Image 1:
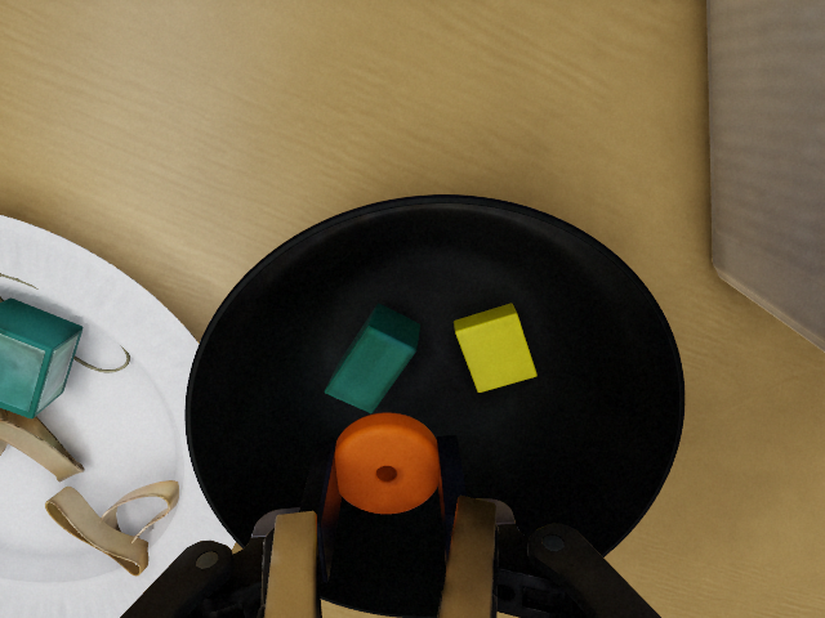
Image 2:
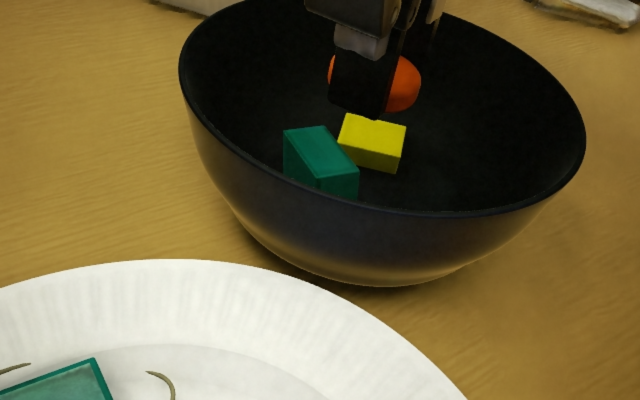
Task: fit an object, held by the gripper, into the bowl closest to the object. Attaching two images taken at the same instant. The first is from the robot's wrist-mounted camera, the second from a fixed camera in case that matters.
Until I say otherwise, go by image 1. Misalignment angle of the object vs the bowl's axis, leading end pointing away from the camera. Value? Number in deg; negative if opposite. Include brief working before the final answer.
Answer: If it were straight, the object would be seen about 37° from end-on
It's seen about 39° from end-on
Its tail end leans 39 - 37 = 2° away from the camera, so its leading end points toward the camera
=> -2
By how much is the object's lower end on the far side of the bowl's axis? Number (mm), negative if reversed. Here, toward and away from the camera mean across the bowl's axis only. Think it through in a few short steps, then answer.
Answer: Image 1: leading end at x=387, y=454, bowl at x=438, y=444
Image 2: leading end at x=371, y=89, bowl at x=385, y=78
Let g be the gap along the axis, d the offset away from image 1's camera, and s the offset to the right in image 1
s ≈ -17.6 mm
In image 1 it looks 1.2 mm out along the axis: 0.59 g + 0.8 d + 0.06 s = 1.2
In image 2 it looks -5.5 mm out along the axis: 0.88 g - 0.14 d + 0.46 s = -5.5
Solving: g = 3.0 mm, d = 0.6 mm
=> 0.6
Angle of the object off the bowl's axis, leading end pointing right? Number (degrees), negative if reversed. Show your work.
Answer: Leading end at x=387, y=454
10 mm back along its center line: x=386, y=474
If it were straight, that would be at x=386, y=473
The difference has a component of 0.3 px left
At about 3.1 px/mm, that's 0.3 / 3.1 = 0.1 mm
Its tail end leans asin(0.1 / 10) = 1° that way, so its leading end points right
=> 1
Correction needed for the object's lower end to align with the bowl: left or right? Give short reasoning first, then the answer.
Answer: Leading end at x=387, y=454, bowl at x=438, y=444
Gap along the axis ≈ 3.0 mm
Pushed straight in, it lands at x=387, y=449
Its miss has a component of 51.1 px left
Scale that way ≈ 2.9 px/mm
Offset = 51.1 / 2.9 = 17.6 mm
=> right
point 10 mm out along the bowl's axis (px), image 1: x=440, y=463
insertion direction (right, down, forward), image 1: [-0.03, -0.38, 0.93]
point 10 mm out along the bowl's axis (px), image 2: x=391, y=57
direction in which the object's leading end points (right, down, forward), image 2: [-0.18, 0.73, 0.66]
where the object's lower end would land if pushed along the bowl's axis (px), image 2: x=369, y=95
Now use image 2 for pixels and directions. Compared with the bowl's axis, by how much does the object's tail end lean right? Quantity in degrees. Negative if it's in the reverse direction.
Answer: 1
